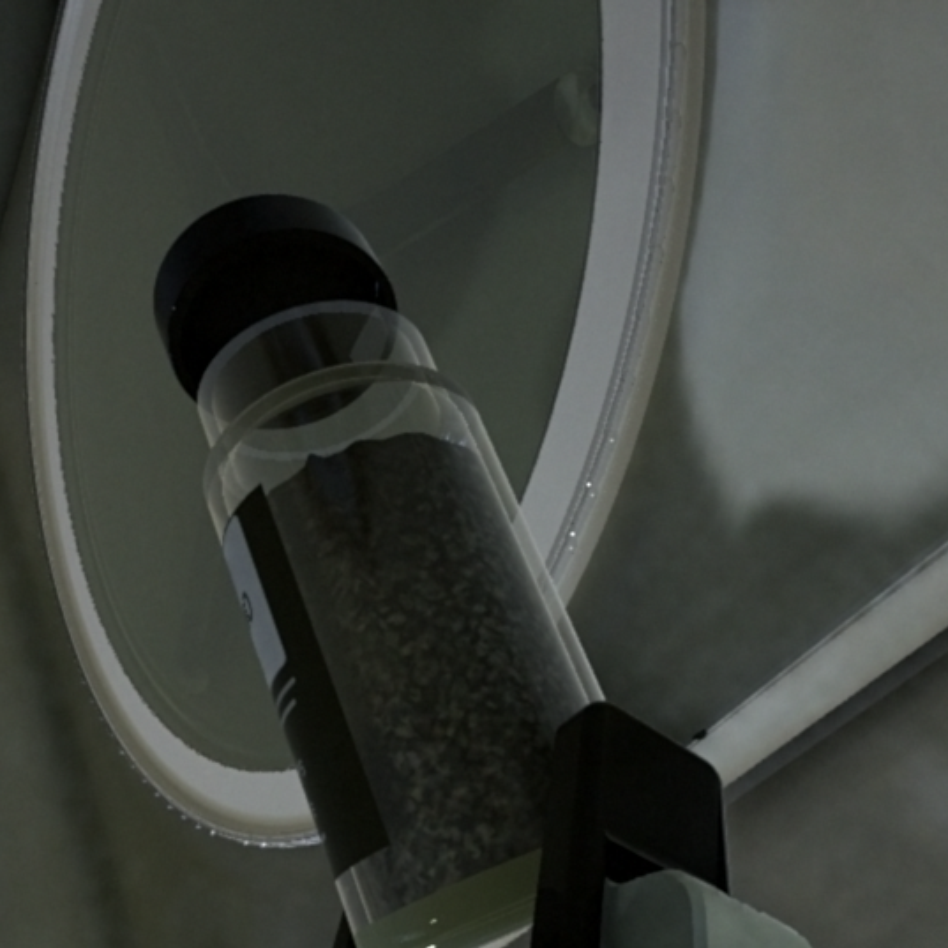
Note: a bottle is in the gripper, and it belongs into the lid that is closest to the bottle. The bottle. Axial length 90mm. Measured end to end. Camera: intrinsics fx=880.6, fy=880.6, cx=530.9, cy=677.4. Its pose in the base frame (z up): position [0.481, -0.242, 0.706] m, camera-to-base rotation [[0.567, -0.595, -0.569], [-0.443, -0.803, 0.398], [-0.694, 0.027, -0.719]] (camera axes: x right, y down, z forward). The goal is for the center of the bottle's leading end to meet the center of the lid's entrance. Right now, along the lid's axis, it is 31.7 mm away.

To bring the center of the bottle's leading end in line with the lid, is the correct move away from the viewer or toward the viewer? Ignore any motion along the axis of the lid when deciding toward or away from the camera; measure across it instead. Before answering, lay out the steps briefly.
Leading end at (317, 388), lid at (289, 340)
Gap along the axis ≈ 31.7 mm
Pushed straight in, it lands at (258, 267)
Its miss has a component of 79.0 px toward the viewer
Scale that way ≈ 4.76 px/mm
Offset = 79.0 / 4.76 = 16.6 mm
Final answer: Away
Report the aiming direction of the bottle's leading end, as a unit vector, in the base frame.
[0.17, 0.98, 0.06]
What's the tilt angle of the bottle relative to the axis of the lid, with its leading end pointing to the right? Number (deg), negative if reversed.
4
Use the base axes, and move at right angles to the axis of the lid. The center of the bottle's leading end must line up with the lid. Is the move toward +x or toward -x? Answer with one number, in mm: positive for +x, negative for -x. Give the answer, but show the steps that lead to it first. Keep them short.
Move to the right ≈ -0.7 mm, along [0.73, -0.01, -0.69]
Move away from the viewer ≈ 16.6 mm, along [-0.69, -0.01, -0.73]
x: -0.7 × 0.73 + 16.6 × -0.69 = -12.0 mm
Final answer: -12.0
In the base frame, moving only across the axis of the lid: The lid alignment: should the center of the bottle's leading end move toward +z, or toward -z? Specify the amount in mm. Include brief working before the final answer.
Move to the right ≈ -0.7 mm, along [0.73, -0.01, -0.69]
Move away from the viewer ≈ 16.6 mm, along [-0.69, -0.01, -0.73]
z: -0.7 × -0.69 + 16.6 × -0.73 = -11.6 mm
Final answer: 11.6 mm -z
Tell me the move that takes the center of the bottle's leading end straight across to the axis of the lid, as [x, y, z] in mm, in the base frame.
[-11.9, -0.2, -11.6]
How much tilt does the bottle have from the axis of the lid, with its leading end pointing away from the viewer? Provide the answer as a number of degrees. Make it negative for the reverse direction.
-10
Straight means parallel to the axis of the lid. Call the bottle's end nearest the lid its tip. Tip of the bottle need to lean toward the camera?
No
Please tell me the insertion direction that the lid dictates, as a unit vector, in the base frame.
[0.00, 1.00, -0.02]
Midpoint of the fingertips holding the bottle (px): (520, 816)
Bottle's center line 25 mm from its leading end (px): (369, 520)
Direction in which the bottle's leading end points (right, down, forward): [-0.38, -0.89, 0.25]
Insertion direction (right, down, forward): [-0.43, -0.80, 0.41]
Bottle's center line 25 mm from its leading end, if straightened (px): (373, 501)
